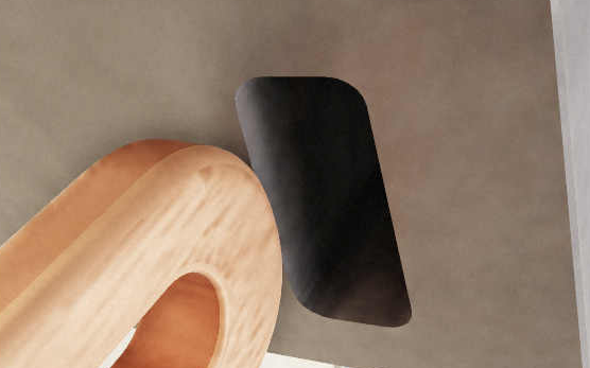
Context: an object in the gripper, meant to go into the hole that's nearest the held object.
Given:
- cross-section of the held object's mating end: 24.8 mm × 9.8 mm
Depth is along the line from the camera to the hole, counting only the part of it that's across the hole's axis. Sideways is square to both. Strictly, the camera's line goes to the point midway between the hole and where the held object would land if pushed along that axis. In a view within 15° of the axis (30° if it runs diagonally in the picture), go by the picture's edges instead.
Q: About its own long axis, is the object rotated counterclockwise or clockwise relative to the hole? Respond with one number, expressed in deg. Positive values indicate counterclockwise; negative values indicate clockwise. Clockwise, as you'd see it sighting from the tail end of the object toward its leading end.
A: -1.3
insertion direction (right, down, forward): [0.44, -0.57, 0.69]
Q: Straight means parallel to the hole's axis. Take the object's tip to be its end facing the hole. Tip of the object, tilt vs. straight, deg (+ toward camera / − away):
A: 3.5°
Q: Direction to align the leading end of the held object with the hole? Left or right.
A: right
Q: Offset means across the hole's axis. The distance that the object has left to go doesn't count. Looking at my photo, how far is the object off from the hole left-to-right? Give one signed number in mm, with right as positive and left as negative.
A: -6.5 mm
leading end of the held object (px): (241, 203)
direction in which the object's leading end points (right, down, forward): [0.52, -0.57, 0.64]
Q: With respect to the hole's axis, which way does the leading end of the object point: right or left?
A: right
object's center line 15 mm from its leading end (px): (142, 316)
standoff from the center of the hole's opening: 2.1 mm
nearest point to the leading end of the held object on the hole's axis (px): (315, 225)
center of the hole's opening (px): (324, 210)
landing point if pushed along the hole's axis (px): (251, 189)
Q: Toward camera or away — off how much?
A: 3.2 mm away from the camera.
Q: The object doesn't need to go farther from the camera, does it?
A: No, it doesn't.
